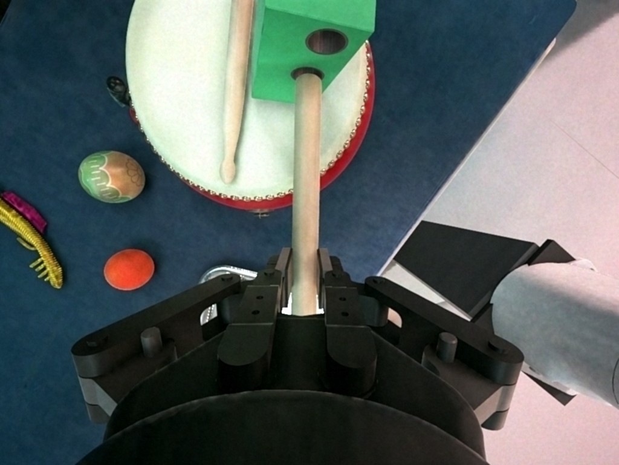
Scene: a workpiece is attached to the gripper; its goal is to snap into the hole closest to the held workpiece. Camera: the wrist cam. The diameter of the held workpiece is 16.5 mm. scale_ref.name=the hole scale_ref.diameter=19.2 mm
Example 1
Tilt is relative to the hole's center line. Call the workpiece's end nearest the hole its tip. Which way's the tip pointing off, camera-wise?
Away from the camera.

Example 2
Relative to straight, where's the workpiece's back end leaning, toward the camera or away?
It's leaning toward the camera.

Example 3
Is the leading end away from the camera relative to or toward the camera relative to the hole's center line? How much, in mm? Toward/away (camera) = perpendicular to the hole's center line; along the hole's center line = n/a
Toward, 7.7 mm
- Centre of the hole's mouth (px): (307, 75)
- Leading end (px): (308, 78)
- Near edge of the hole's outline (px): (307, 68)
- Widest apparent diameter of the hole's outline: 30 px
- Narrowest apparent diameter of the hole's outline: 14 px
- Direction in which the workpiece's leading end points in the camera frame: [0.02, -1.00, -0.03]
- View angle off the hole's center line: 66 degrees

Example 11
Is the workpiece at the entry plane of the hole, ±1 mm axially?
No
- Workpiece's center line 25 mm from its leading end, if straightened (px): (307, 121)
